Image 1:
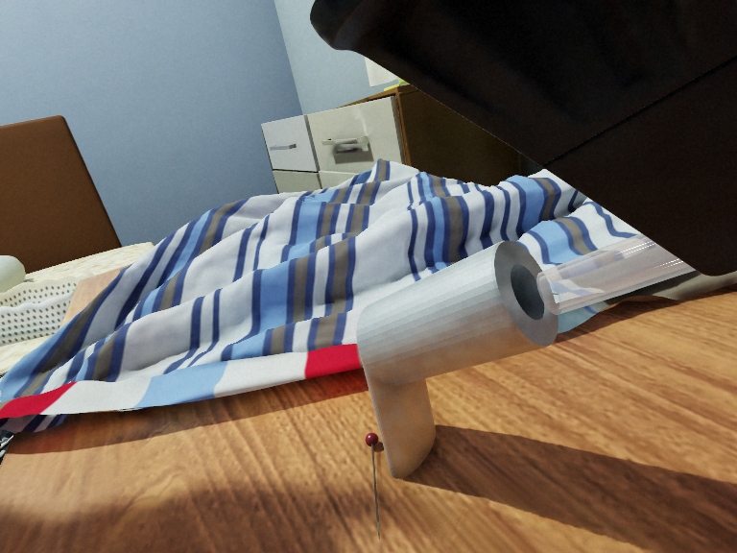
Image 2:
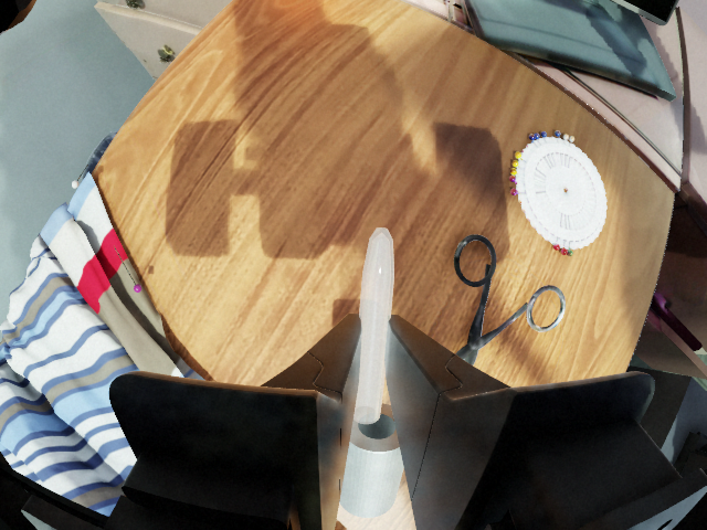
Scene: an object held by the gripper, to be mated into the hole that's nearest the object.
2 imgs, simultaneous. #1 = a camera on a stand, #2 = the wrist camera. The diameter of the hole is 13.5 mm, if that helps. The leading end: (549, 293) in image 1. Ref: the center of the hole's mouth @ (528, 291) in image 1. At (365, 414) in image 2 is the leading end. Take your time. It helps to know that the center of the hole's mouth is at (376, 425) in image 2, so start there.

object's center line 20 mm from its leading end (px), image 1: (641, 260)
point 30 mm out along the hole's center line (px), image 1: (675, 237)
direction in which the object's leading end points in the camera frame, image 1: [-0.65, 0.36, 0.67]
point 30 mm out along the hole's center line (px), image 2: (385, 358)
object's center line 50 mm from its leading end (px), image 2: (377, 288)
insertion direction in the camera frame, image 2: [-0.06, 0.94, 0.33]
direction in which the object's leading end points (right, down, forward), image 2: [-0.05, 0.94, 0.34]
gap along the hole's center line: 2.3 mm
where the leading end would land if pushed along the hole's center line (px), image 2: (365, 418)
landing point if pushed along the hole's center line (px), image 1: (540, 296)
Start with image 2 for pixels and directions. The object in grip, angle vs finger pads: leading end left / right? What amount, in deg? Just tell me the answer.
left, 1 deg
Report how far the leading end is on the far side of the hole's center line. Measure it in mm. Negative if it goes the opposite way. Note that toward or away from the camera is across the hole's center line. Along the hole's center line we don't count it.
3.0
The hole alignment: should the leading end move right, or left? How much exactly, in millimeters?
right, 4.6 mm
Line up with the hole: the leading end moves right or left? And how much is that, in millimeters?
right, 4.6 mm
